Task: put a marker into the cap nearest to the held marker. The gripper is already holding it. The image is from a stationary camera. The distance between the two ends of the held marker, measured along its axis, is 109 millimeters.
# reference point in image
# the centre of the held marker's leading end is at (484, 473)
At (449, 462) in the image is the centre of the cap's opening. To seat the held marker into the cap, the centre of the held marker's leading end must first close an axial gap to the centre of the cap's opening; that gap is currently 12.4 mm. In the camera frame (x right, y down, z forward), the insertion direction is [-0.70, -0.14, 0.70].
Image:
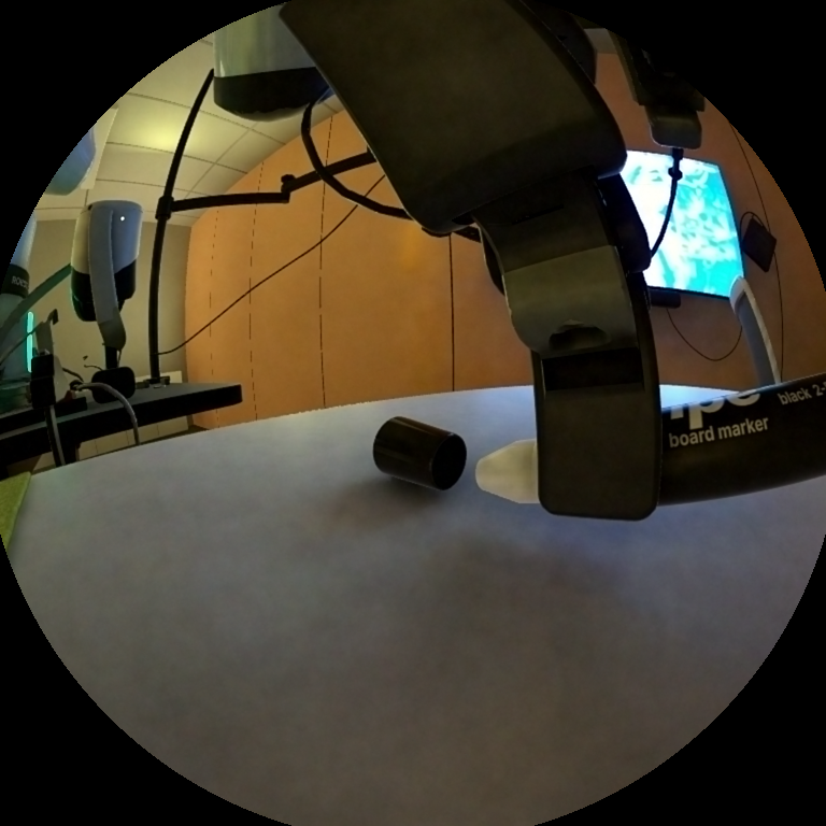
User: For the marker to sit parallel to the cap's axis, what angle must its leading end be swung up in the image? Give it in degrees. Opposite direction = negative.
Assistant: 16
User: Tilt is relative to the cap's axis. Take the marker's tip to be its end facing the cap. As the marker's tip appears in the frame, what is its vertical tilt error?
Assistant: Tip tilted down
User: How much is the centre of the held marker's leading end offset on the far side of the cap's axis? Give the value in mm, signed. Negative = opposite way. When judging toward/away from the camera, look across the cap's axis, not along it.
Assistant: -1.9
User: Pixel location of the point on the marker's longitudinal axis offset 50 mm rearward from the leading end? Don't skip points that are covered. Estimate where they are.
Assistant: (698, 451)
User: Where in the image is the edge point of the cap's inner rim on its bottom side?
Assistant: (441, 488)
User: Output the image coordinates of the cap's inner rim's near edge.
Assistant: (434, 458)
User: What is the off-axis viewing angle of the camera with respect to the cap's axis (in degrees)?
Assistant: 55°
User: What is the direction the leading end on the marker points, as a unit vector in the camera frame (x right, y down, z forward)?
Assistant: [-0.70, 0.16, 0.69]
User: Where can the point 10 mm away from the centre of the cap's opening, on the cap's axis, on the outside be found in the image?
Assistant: (480, 472)
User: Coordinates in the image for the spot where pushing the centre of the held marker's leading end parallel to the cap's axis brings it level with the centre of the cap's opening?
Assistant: (446, 462)
